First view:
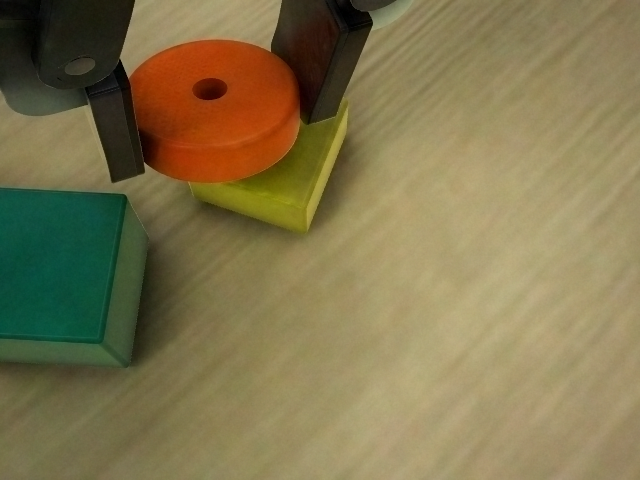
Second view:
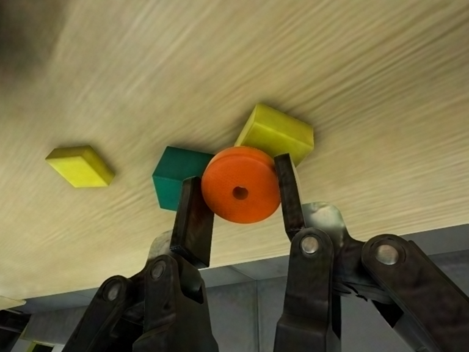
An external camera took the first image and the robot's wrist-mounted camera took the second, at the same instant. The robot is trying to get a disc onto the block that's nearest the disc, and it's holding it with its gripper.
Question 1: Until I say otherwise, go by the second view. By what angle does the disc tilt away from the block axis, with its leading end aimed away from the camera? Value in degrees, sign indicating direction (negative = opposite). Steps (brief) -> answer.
If it were straight, the disc would be seen about 51° from end-on
It's seen about 32° from end-on
Its rear end leans 51 - 32 = 19° closer to the camera, so its leading end points farther from the camera
Answer: 19
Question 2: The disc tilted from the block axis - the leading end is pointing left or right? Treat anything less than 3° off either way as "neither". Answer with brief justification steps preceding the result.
Leading end at (243, 180)
10 mm back along its center line: (240, 192)
If it were straight, that would be at (240, 197)
The difference has a component of 0.1 px right
At about 2.22 px/mm, that's 0.1 / 2.22 = 0.0 mm
Its rear end leans asin(0.0 / 10) = 0° that way
Answer: neither
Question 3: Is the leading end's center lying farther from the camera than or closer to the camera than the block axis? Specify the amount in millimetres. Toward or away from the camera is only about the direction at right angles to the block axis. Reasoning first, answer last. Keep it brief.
The second view: leading end at (243, 180), block at (268, 157)
The first view: leading end at (215, 126), block at (267, 132)
Let g be the gap along the axis, d the offset away from the second view's camera, and s the offset to the right in the second view
s ≈ -10.5 mm
In the second view it looks 12.4 mm out along the axis: 0.7 g + 0.71 d + 0.04 s = 12.4
In the first view it looks 2.6 mm out along the axis: 0.5 g - 0.86 d - 0.11 s = 2.6
Solving: g = 12.6 mm, d = 5.6 mm
Answer: farther, 5.6 mm
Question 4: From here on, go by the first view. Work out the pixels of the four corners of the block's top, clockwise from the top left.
(232, 61), (350, 97), (305, 209), (180, 168)
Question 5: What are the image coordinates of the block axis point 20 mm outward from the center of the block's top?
(261, 84)
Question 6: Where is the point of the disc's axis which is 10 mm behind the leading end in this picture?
(210, 89)
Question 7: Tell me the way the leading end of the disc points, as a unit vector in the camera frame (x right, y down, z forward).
[-0.01, 0.65, 0.76]
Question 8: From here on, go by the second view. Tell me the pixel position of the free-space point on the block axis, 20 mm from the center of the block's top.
(265, 189)
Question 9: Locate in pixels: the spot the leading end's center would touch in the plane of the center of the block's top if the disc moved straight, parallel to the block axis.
(246, 162)
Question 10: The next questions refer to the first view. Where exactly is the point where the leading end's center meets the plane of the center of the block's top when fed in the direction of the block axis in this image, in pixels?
(222, 153)
